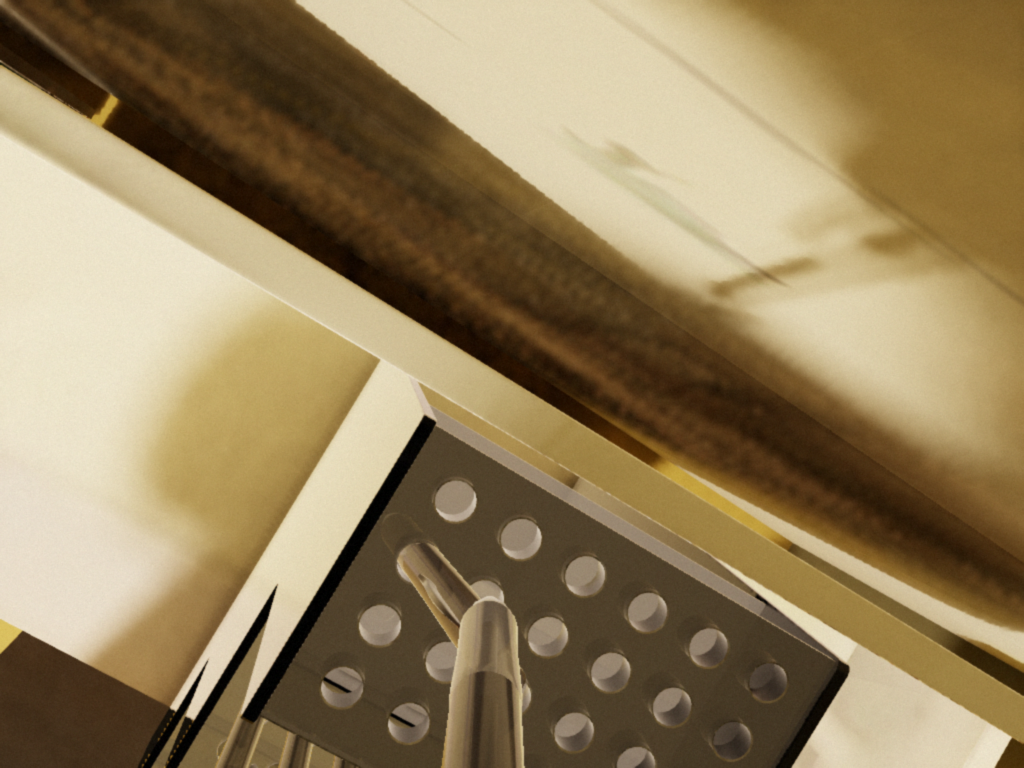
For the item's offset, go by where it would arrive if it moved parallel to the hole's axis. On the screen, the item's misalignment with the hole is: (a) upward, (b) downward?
(b) downward
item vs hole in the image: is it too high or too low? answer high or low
low
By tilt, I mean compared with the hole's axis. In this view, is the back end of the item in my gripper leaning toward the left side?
Yes
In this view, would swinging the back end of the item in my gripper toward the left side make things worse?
Yes
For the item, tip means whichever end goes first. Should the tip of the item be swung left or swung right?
It should be swung left.
